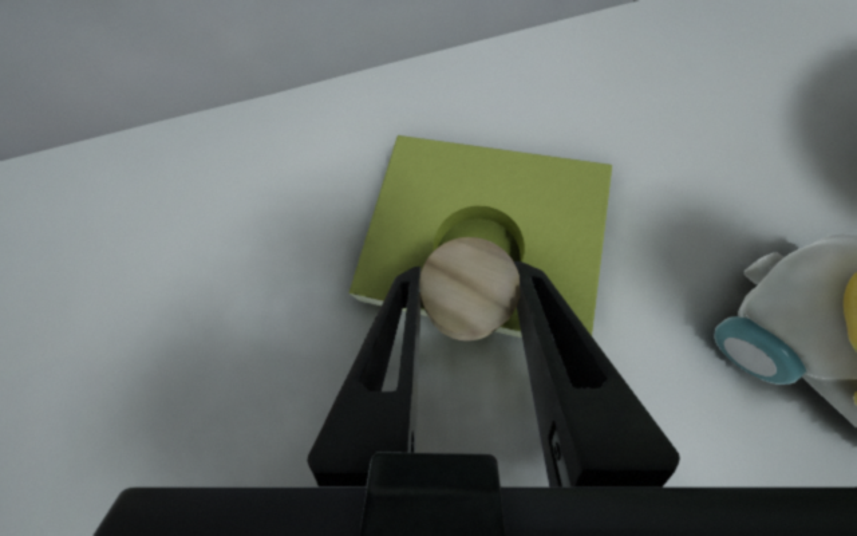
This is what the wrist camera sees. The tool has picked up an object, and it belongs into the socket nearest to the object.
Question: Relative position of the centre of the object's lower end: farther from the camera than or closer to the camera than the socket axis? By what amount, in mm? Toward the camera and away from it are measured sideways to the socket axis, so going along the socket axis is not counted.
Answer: 22 mm closer

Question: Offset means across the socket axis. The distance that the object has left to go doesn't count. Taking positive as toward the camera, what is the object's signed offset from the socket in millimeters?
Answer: +22 mm
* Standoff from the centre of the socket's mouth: 7 mm

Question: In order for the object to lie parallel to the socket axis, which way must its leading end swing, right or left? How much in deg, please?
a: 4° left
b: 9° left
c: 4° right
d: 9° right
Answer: c

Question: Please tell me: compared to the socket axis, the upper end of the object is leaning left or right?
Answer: Right
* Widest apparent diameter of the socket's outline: 91 px
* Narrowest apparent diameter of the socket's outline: 85 px
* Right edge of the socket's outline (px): (524, 247)
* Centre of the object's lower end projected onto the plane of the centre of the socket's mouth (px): (466, 301)

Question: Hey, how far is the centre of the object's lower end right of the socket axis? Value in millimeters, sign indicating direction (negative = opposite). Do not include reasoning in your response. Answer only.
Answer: -4

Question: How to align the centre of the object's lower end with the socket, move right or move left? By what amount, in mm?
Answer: 4 mm right
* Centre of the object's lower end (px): (466, 297)
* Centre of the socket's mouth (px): (478, 246)
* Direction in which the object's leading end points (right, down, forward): [0.05, 0.27, 0.96]
